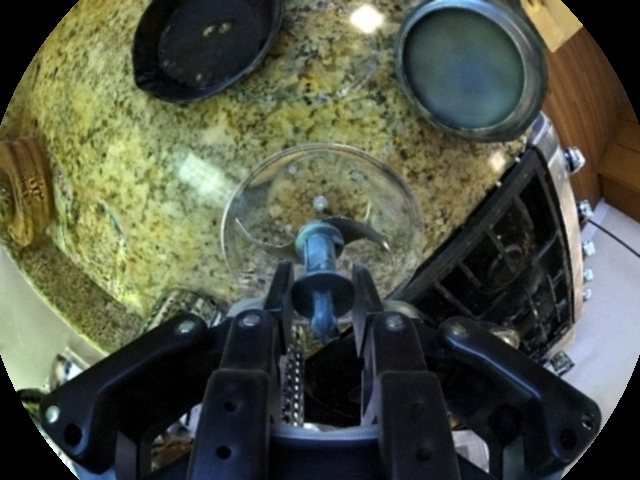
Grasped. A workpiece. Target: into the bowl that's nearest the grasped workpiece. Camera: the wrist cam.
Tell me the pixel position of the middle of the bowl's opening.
(323, 252)
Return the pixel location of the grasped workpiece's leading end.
(319, 238)
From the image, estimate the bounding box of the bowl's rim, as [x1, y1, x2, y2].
[224, 148, 419, 321]
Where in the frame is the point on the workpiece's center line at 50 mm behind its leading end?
(319, 291)
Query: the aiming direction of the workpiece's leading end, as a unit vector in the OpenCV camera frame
[0.00, -0.47, 0.88]
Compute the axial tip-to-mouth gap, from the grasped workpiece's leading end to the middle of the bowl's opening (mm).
0.7 mm
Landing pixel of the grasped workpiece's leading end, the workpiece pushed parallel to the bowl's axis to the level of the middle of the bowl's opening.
(319, 237)
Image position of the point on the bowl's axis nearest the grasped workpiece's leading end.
(323, 253)
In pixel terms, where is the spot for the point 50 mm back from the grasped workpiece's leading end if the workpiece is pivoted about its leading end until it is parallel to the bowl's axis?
(322, 290)
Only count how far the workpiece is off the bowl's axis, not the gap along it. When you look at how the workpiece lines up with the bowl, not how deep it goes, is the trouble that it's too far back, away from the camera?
No
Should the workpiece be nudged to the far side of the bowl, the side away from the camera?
Yes
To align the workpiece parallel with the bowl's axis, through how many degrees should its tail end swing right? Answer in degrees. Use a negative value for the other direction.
1
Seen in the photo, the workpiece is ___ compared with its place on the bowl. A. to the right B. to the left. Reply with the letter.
B
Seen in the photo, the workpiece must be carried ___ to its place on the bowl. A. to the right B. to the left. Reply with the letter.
A
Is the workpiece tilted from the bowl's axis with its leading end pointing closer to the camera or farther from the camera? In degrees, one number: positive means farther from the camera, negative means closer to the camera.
0
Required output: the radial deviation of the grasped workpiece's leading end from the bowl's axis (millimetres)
11.1 mm
